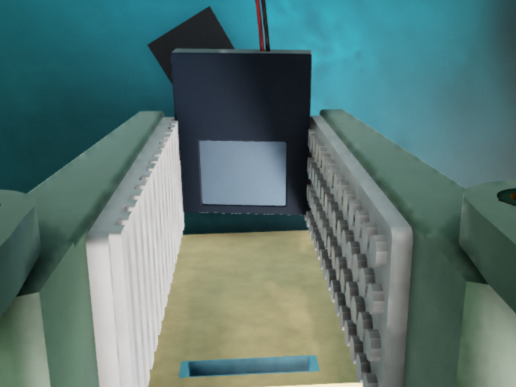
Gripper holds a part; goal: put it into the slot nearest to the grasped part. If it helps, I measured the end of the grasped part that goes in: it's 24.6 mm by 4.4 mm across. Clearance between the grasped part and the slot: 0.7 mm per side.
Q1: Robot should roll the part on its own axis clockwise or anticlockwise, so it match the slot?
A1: anticlockwise
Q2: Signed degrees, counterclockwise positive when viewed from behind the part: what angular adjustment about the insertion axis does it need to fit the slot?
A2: +7
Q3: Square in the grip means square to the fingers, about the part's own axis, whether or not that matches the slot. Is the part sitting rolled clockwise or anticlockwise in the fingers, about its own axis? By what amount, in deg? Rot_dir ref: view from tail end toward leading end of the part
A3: 6 degrees clockwise
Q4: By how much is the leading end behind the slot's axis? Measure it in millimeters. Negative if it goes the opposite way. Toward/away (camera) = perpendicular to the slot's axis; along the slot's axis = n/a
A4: 0.4
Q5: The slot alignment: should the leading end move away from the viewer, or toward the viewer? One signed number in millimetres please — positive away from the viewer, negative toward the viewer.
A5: -0.4
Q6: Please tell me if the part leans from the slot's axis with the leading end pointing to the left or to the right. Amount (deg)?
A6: 1 degree left
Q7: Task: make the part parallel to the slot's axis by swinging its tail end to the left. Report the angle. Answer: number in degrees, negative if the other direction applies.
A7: 1
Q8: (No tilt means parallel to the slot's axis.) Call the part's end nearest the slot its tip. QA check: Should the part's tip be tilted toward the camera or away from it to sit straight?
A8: The tip should be tilted 7° toward the camera.
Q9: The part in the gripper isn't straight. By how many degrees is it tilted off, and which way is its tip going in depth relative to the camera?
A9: 7°, tip away from the camera
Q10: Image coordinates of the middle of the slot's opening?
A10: x=249, y=366
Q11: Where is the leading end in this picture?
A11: x=244, y=209
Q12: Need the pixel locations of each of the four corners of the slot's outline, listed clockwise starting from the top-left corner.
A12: x=188, y=361, x=308, y=356, x=312, y=370, x=186, y=376
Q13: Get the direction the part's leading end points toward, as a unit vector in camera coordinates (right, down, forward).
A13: [0.00, 0.91, 0.41]
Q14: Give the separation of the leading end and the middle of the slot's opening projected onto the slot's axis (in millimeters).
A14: 34.6
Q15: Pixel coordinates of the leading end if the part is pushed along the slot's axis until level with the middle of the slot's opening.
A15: x=249, y=365
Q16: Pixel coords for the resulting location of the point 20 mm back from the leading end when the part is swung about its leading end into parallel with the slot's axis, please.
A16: x=241, y=106
